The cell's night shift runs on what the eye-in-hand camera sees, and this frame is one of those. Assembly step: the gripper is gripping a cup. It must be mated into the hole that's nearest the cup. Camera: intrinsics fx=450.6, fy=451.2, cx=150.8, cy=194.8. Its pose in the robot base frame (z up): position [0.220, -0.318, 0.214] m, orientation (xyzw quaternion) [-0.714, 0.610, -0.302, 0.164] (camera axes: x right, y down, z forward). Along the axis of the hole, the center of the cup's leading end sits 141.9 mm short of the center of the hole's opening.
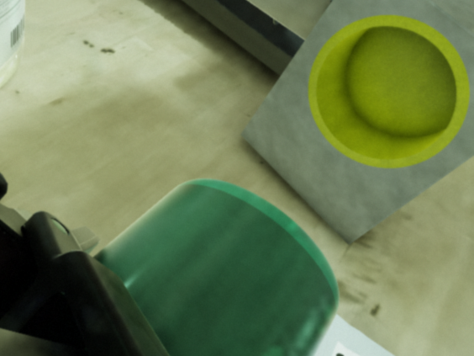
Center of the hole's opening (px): (378, 96)
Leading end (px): (249, 250)
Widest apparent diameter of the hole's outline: 140 px
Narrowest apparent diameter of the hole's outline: 133 px
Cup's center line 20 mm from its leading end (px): (213, 294)
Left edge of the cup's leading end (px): (176, 210)
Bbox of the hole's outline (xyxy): [316, 26, 456, 159]
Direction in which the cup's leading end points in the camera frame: [0.65, -0.64, 0.40]
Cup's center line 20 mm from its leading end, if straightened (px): (210, 282)
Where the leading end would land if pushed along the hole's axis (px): (419, 114)
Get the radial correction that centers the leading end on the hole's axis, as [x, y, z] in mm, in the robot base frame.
[14.6, 15.2, -5.0]
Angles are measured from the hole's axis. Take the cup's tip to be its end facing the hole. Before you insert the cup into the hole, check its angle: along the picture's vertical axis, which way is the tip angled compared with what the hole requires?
Up
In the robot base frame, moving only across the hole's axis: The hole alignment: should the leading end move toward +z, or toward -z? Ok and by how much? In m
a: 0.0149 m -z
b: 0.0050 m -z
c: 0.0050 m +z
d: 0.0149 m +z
b
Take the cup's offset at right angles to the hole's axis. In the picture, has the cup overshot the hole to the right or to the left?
It has overshot to the right.
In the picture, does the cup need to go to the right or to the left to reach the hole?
It needs to go to the left.
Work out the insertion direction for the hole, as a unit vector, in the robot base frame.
[0.72, -0.69, 0.00]
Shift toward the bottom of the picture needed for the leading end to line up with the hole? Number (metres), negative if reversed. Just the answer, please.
-0.0024
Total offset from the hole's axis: 0.0217 m
